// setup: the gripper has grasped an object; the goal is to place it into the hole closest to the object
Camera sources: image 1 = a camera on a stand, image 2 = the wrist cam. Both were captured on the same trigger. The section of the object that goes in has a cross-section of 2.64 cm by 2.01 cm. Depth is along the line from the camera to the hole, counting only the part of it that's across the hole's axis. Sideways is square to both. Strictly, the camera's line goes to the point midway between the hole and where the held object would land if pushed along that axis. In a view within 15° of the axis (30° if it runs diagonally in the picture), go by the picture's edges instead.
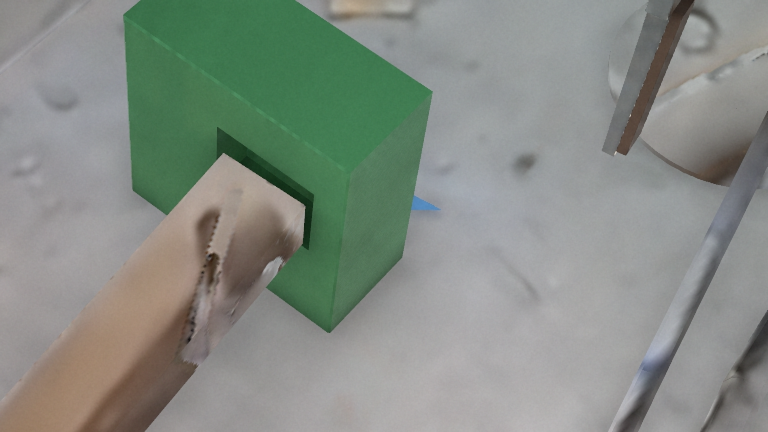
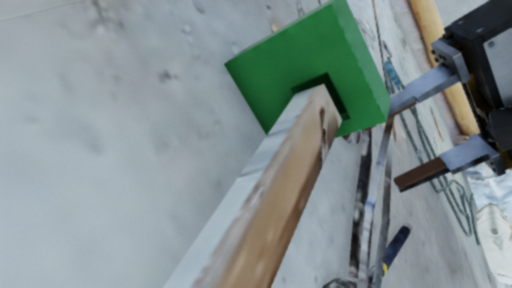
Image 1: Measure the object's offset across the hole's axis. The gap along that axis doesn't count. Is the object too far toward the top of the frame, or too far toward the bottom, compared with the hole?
Too far toward the bottom
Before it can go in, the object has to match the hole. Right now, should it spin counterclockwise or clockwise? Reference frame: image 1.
counterclockwise
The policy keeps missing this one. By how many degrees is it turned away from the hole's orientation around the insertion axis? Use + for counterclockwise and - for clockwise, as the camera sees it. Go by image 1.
-2°
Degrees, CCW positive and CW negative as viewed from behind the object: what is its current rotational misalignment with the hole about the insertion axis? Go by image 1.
-2°
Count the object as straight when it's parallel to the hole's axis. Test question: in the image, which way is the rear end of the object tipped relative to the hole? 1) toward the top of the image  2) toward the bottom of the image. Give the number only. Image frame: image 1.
2
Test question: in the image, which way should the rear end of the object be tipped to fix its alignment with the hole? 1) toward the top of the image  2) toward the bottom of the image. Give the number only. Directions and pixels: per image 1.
1
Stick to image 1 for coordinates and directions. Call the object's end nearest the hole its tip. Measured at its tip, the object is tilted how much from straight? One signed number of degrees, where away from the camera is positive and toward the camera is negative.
-4°
